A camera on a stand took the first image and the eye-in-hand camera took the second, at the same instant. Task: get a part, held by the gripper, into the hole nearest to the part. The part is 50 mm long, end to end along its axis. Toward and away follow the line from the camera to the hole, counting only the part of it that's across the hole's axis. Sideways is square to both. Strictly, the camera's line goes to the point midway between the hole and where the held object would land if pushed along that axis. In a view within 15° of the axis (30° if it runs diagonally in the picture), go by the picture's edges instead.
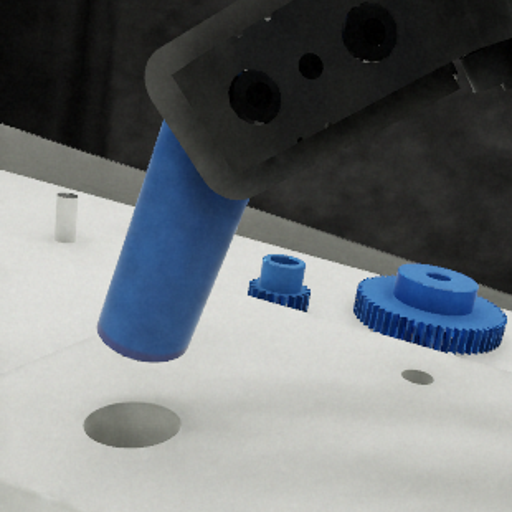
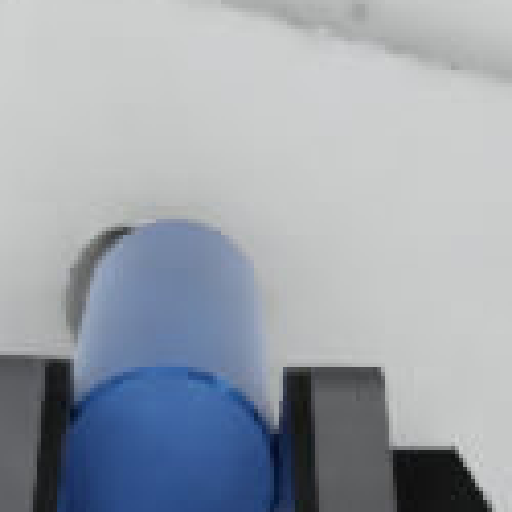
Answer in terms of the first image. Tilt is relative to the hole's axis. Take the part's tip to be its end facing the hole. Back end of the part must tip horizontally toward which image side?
Left

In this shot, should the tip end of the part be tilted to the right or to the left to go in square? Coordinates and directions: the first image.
It should be tilted to the right.

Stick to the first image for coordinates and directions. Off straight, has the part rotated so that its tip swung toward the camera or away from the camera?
Away from the camera
